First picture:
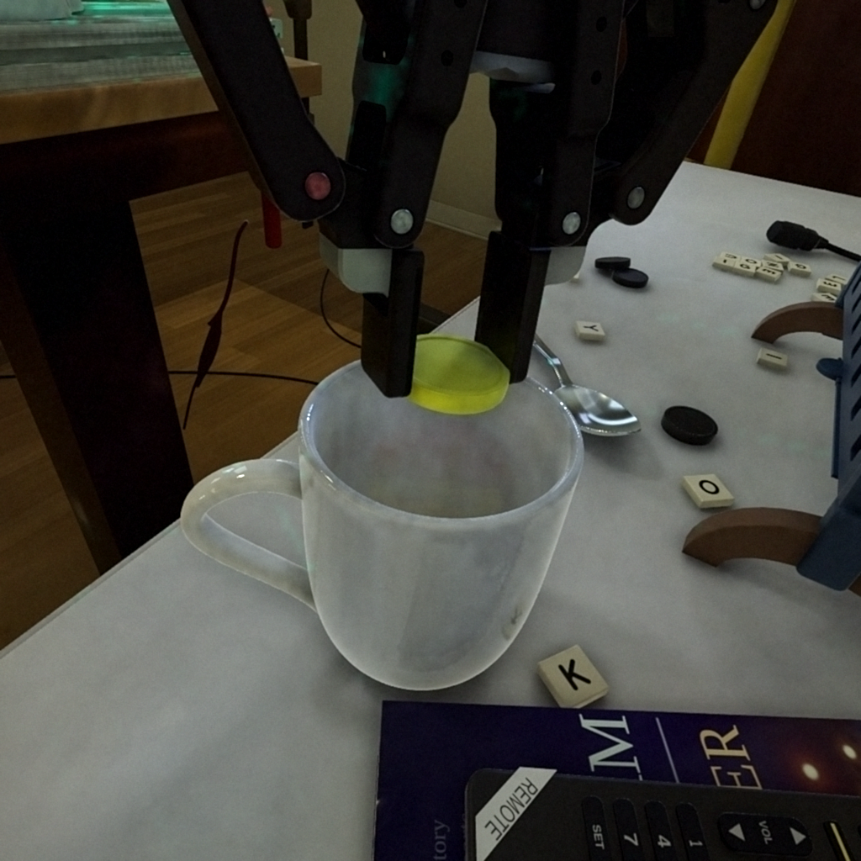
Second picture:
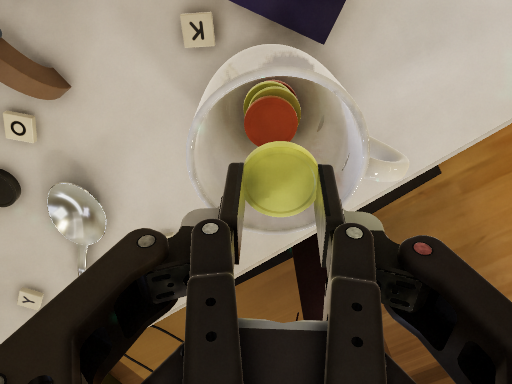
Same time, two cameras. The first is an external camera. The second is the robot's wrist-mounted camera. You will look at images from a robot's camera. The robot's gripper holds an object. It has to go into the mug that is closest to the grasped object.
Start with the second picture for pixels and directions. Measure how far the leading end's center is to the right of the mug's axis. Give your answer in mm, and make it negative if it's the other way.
-0.1
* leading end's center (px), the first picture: (447, 380)
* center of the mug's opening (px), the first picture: (443, 420)
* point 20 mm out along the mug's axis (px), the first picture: (451, 362)
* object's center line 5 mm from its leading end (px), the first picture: (450, 364)
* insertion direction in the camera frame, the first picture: [-0.10, 0.78, 0.62]
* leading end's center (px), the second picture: (280, 177)
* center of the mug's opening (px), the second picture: (278, 161)
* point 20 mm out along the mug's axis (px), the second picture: (281, 183)
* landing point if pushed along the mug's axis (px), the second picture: (278, 163)
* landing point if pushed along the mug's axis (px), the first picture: (442, 419)
